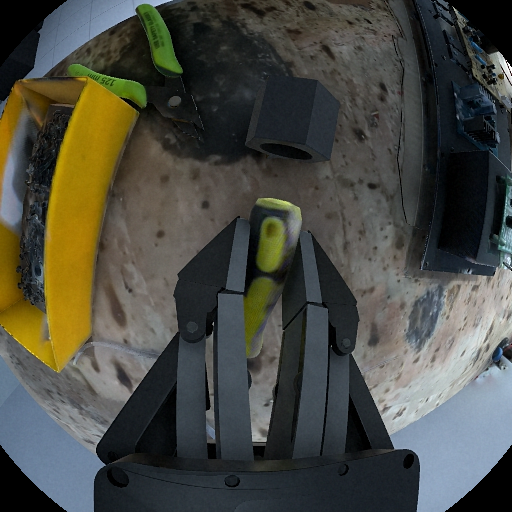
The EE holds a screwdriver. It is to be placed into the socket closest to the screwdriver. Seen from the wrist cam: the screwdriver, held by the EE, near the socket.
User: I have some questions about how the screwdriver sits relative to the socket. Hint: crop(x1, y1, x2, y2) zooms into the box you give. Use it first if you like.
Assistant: crop(130, 50, 440, 360)
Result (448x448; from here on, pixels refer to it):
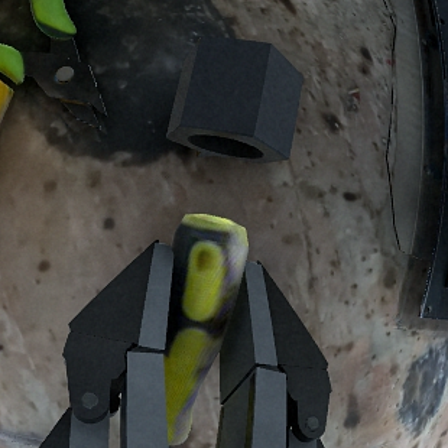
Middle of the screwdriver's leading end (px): (216, 216)
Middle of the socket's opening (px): (225, 147)
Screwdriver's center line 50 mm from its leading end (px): (183, 361)
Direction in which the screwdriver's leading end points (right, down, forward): [0.20, -0.94, -0.29]
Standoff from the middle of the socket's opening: 23 mm
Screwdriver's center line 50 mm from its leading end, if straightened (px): (183, 363)
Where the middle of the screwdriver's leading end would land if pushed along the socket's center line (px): (231, 145)

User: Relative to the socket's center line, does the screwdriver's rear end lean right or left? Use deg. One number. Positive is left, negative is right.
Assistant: 0
